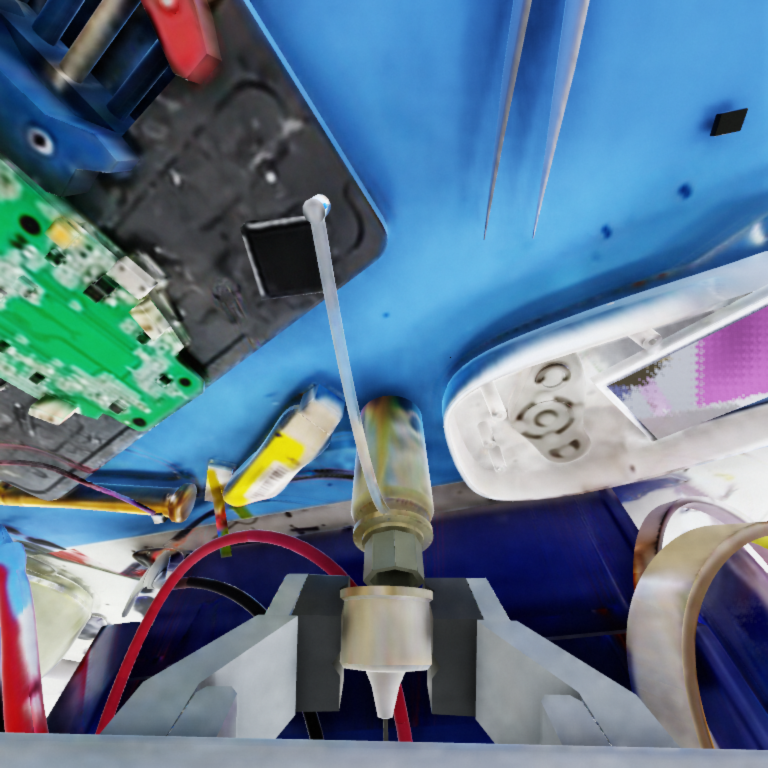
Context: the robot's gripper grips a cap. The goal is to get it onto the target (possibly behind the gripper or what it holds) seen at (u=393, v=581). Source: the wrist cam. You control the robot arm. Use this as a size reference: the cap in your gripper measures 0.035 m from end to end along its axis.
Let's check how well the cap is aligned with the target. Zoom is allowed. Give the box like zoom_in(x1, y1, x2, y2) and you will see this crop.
zoom_in(290, 430, 590, 730)
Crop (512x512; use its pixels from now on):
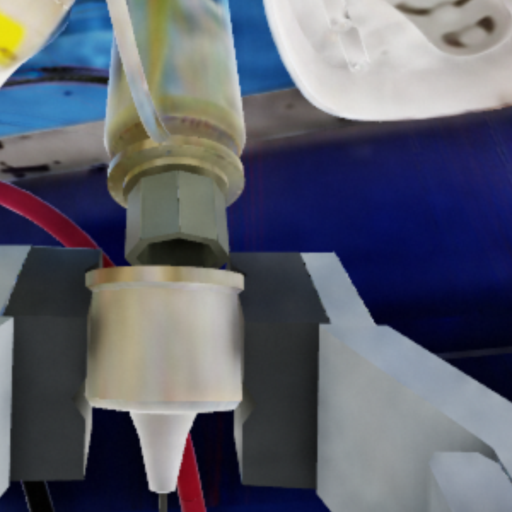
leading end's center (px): (164, 276)
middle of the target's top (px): (177, 258)
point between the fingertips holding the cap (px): (163, 294)
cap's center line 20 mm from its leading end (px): (162, 500)
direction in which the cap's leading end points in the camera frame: [0.02, -0.79, 0.61]
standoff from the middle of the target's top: 3.0 mm
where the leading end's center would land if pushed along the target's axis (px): (164, 251)
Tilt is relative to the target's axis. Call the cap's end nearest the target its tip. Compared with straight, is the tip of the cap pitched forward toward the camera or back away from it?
The tip is pitched forward toward the camera.
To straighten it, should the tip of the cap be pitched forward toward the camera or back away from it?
The tip should be pitched back away from the camera.
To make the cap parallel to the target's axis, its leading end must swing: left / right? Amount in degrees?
left, 1 deg
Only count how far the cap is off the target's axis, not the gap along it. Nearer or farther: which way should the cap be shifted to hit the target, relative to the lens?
Farther
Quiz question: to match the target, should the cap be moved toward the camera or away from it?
Away from it
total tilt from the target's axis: 17 deg
